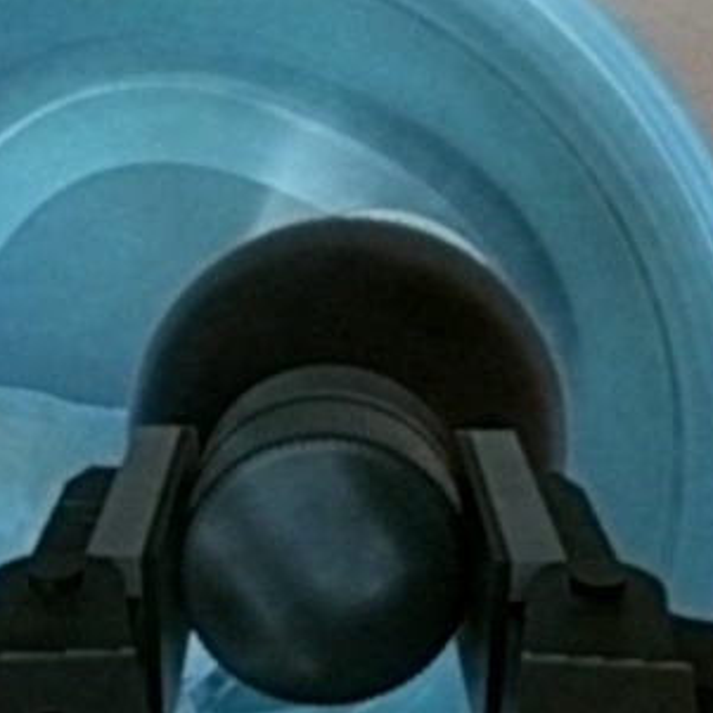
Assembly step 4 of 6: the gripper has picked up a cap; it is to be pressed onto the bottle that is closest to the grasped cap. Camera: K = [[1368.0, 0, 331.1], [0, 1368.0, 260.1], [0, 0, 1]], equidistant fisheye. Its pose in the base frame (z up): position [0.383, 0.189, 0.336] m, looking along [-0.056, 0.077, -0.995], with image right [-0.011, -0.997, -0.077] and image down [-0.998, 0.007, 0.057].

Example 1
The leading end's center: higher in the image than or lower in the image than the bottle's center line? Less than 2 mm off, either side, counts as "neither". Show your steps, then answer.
Leading end at (324, 522), bottle at (328, 499)
Gap along the axis ≈ 11.1 mm
Pushed straight on, it lands at (332, 500)
Its miss has a component of 0.7 px toward the bottom of the picture
Scale that way ≈ 8.1 px/mm
Offset = 0.7 / 8.1 = 0.1 mm
So: neither
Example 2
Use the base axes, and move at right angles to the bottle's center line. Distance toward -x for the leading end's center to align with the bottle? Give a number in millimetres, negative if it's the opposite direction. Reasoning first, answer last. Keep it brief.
Move to the right ≈ -0.5 mm, along [-0.01, -1.00, 0.00]
Move toward the bottom of the picture ≈ -0.1 mm, along [-1.00, 0.01, 0.00]
x: -0.5 × -0.01 + -0.1 × -1.0 = 0.1 mm
So: -0.1
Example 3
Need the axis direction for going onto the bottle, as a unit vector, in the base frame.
[0.00, 0.00, -1.00]
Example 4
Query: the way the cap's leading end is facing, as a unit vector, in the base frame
[0.08, 0.08, -0.99]
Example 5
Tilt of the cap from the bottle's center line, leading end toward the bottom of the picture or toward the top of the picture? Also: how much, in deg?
Up, 5°
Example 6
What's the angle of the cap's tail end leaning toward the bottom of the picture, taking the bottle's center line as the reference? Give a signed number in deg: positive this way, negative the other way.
5
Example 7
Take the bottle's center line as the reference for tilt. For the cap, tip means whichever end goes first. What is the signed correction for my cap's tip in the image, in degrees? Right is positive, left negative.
5°
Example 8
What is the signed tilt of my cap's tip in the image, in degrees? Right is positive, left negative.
-5°
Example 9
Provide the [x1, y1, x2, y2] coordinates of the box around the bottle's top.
[196, 367, 462, 624]
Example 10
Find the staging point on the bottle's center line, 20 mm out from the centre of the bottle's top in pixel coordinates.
(313, 542)
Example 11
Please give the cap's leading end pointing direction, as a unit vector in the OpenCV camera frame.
[0.00, -0.14, 0.99]
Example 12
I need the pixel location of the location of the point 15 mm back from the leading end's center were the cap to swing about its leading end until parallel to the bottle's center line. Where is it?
(312, 559)
